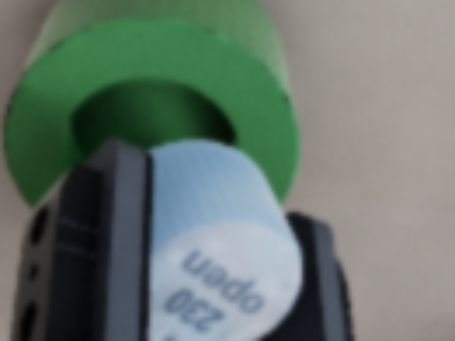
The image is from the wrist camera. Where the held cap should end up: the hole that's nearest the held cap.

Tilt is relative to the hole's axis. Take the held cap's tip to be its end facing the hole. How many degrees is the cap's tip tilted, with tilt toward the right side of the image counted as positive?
-14.7°
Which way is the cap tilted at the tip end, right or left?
Left
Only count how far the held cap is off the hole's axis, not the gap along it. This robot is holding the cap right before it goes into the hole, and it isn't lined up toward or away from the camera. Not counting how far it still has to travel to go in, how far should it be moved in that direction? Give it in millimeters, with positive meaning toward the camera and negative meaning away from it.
-2.4 mm
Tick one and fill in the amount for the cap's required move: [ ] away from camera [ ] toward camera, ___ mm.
Away from camera, 2.4 mm
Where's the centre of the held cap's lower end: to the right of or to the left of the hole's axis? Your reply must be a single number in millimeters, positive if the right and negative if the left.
7.2
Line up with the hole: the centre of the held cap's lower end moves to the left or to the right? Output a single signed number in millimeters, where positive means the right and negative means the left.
-7.2
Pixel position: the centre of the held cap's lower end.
(181, 215)
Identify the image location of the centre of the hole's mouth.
(149, 156)
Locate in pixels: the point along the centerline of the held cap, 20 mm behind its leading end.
(209, 287)
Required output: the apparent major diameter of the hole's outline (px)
179 px
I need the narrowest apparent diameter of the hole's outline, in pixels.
146 px
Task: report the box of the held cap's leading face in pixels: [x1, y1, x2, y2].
[92, 137, 267, 282]
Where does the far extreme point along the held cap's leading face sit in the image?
(176, 281)
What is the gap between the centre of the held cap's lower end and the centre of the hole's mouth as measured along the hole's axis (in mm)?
21.5 mm
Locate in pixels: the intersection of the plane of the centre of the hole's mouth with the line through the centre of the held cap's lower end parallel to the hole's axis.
(184, 150)
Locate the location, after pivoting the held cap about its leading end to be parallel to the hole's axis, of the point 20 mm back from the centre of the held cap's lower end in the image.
(179, 292)
